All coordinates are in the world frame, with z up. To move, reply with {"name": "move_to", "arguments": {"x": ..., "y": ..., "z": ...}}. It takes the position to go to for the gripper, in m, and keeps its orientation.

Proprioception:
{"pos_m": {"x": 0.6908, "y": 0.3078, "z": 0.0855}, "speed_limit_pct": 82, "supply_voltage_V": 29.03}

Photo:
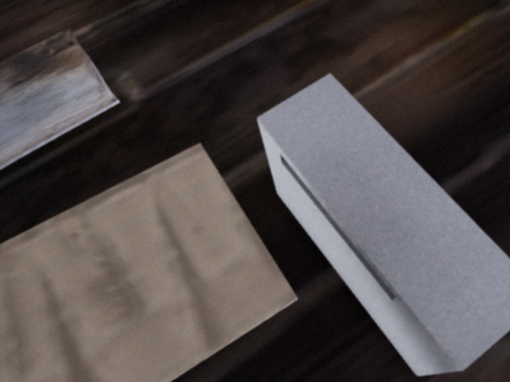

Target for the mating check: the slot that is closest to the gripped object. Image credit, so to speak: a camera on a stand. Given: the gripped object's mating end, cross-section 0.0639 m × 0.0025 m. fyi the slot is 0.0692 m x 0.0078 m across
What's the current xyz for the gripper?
{"x": 0.6908, "y": 0.3078, "z": 0.0855}
